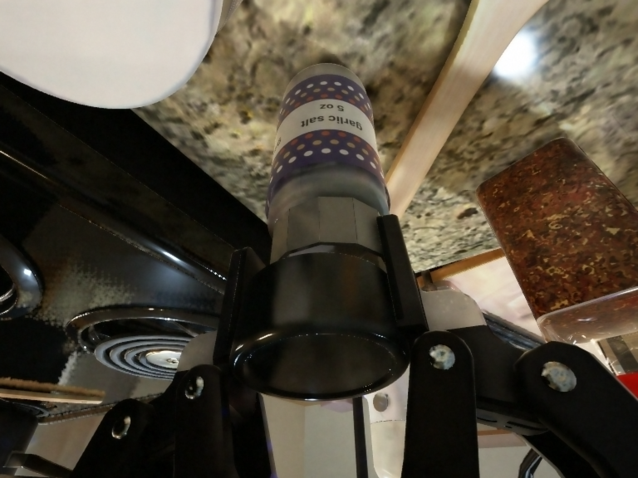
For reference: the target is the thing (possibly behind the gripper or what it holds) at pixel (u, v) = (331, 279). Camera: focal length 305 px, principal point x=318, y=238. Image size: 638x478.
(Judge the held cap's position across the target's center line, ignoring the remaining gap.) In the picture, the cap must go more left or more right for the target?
More right

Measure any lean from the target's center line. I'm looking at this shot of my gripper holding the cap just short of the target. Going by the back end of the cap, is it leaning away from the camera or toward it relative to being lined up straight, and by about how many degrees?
Toward the camera, 7.3°
